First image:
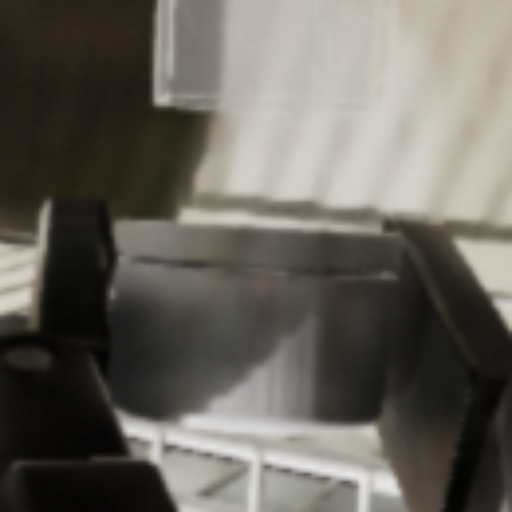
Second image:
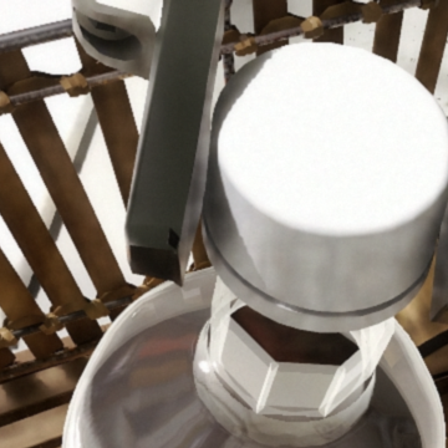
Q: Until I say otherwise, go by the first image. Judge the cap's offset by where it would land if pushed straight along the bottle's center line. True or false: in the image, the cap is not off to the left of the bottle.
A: False
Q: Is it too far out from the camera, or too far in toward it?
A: Too far in toward the camera, 2.5 mm.
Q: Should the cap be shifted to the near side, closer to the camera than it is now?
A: No
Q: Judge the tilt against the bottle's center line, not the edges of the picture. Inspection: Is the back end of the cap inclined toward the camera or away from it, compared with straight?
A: The back end is inclined 8.7° toward the camera.
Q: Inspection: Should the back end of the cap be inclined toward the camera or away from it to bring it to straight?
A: The back end should be inclined 8.7° away from the camera.
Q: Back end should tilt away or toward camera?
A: away
